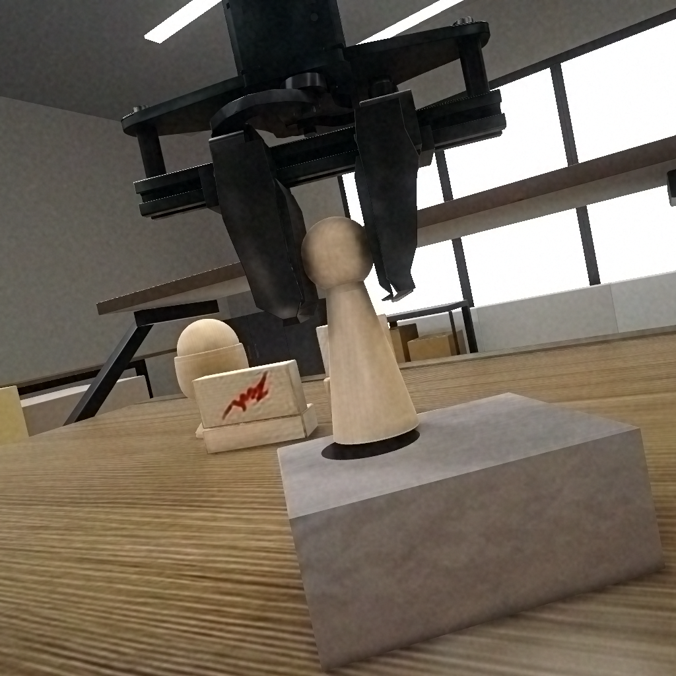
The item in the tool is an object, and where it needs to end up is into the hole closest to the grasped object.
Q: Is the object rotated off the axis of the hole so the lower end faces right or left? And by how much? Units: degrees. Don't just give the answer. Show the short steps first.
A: Lower end at (376, 431)
50 mm back along its center line: (337, 254)
If it were straight, that would be at (339, 254)
The difference has a component of 2.2 px left
At about 3.65 px/mm, that's 2.2 / 3.65 = 0.6 mm
Its top leans asin(0.6 / 50) = 1° that way, so its lower end points right
So: Right, 1 degree
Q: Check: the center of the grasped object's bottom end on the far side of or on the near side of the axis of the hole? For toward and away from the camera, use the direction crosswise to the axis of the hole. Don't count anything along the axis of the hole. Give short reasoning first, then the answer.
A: Lower end at (376, 431), hole at (370, 443)
Gap along the axis ≈ 0.8 mm
Pushed straight in, it lands at (377, 433)
Its miss has a component of 7.6 px to the far side
Scale that way ≈ 0.89 px/mm
Offset = 7.6 / 0.89 = 8.5 mm
So: Far side
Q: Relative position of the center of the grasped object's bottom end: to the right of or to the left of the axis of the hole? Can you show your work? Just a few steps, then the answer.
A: Lower end at (376, 431), hole at (370, 443)
Gap along the axis ≈ 0.8 mm
Pushed straight in, it lands at (377, 433)
Its miss has a component of 8.6 px right
Scale that way ≈ 3.69 px/mm
Offset = 8.6 / 3.69 = 2.3 mm
So: Right
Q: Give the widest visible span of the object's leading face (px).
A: 88 px
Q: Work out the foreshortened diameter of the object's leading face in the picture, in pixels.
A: 19 px
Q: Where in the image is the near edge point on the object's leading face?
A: (378, 441)
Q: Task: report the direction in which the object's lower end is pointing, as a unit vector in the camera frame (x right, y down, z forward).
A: [0.22, 0.98, 0.04]
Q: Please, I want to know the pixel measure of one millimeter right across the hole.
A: 3.8
